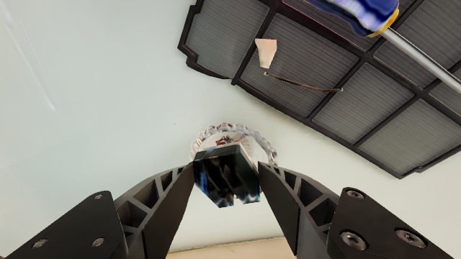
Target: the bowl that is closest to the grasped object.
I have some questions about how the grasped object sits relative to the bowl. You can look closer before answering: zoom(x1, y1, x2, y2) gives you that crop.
zoom(170, 70, 320, 220)
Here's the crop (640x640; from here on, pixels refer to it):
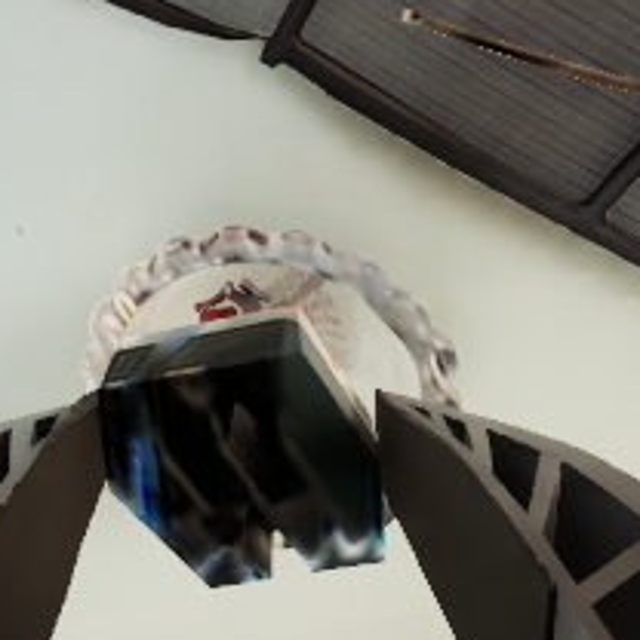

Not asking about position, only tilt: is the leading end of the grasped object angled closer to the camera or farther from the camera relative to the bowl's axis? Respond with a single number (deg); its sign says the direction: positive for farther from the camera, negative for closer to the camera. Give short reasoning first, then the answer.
Leading end at (250, 424)
10 mm back along its center line: (251, 458)
If it were straight, that would be at (240, 461)
The difference has a component of 4.2 px closer to the camera
At about 4.1 px/mm, that's 4.2 / 4.1 = 1.0 mm
Its rear end leans asin(1.0 / 10) = 6° that way, so its leading end points farther from the camera
=> 6

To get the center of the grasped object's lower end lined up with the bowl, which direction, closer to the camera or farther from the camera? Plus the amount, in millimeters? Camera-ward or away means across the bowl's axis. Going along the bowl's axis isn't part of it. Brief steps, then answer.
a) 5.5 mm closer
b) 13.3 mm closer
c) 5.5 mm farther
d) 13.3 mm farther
Leading end at (250, 424), bowl at (262, 413)
Gap along the axis ≈ 19.6 mm
Pushed straight in, it lands at (265, 365)
Its miss has a component of 46.6 px closer to the camera
Scale that way ≈ 3.5 px/mm
Offset = 46.6 / 3.5 = 13.3 mm
=> d

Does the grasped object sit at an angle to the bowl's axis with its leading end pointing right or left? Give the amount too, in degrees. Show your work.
Leading end at (250, 424)
10 mm back along its center line: (251, 458)
If it were straight, that would be at (240, 461)
The difference has a component of 9.6 px right
At about 5.54 px/mm, that's 9.6 / 5.54 = 1.7 mm
Its rear end leans asin(1.7 / 10) = 10° that way, so its leading end points left
=> left, 10°

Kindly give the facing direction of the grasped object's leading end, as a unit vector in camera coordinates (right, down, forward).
[-0.03, -0.38, 0.92]

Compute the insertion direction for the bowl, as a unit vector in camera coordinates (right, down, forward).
[0.16, -0.44, 0.89]

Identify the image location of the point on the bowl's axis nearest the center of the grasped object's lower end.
(248, 475)

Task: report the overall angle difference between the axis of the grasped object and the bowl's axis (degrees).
12°
